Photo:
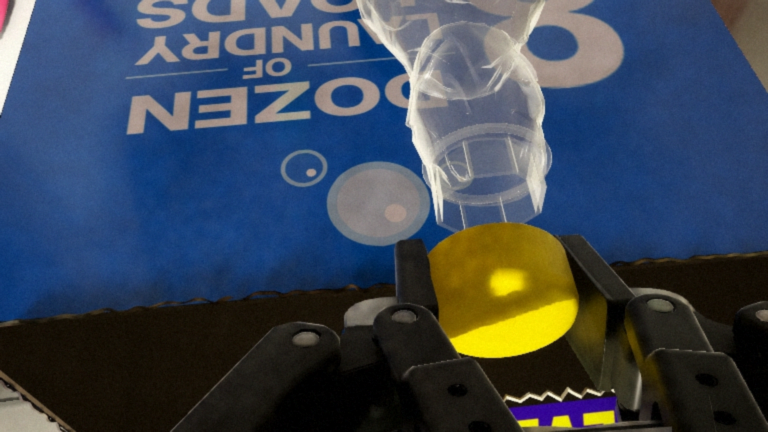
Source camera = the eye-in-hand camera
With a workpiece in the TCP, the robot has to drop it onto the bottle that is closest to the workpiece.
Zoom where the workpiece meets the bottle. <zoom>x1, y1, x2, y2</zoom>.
<zoom>310, 90, 600, 380</zoom>
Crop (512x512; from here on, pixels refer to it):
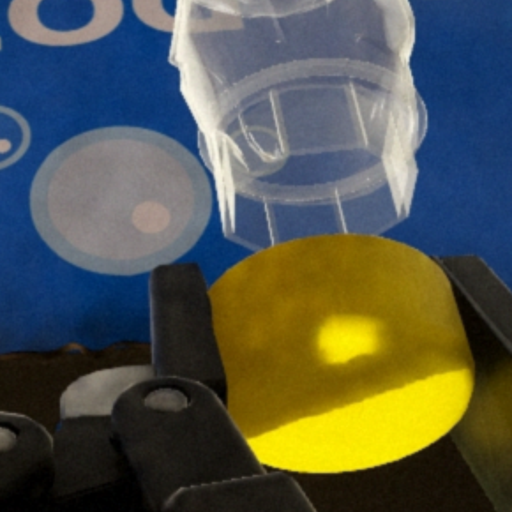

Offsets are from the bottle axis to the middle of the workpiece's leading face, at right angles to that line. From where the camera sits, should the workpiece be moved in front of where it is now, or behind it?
behind

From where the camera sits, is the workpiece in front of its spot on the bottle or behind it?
in front

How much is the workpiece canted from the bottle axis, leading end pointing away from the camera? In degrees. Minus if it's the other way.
+7

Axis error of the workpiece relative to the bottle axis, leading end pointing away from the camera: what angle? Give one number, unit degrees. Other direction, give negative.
+7
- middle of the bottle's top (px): (319, 205)
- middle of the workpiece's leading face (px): (323, 315)
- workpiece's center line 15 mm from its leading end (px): (342, 406)
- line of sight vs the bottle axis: 55 deg

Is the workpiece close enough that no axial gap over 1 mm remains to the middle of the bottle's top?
no
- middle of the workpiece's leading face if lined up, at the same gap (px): (345, 324)
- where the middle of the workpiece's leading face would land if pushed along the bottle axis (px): (298, 195)
